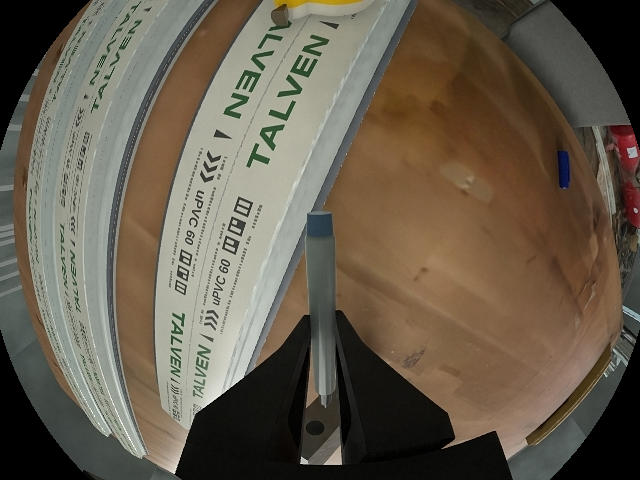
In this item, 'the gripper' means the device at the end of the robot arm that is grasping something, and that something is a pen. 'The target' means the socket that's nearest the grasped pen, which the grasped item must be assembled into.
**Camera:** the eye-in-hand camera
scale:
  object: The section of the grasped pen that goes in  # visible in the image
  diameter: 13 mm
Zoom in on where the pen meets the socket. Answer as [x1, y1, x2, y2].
[260, 360, 360, 460]
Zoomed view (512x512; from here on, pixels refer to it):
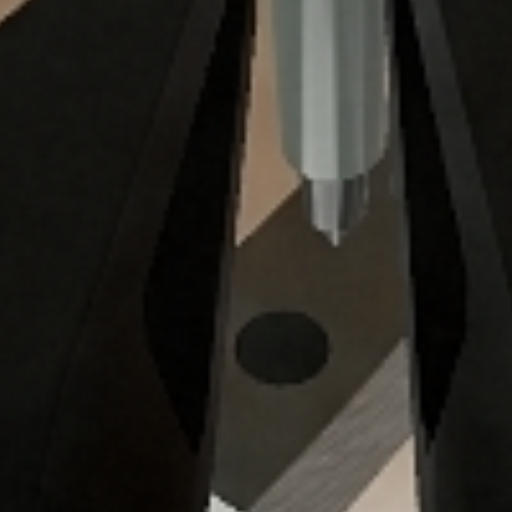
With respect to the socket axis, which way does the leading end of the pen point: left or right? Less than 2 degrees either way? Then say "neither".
neither
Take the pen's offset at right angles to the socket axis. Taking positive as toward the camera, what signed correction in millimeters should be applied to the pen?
+1.9 mm
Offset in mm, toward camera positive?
-1.9 mm
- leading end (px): (335, 240)
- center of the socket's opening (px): (282, 347)
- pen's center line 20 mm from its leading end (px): (333, 159)
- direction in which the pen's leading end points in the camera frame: [0.03, 0.97, 0.26]
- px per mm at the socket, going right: 6.5
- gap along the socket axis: 30.3 mm
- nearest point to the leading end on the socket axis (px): (276, 251)
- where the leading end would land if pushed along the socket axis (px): (334, 337)
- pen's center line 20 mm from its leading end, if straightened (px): (336, 159)
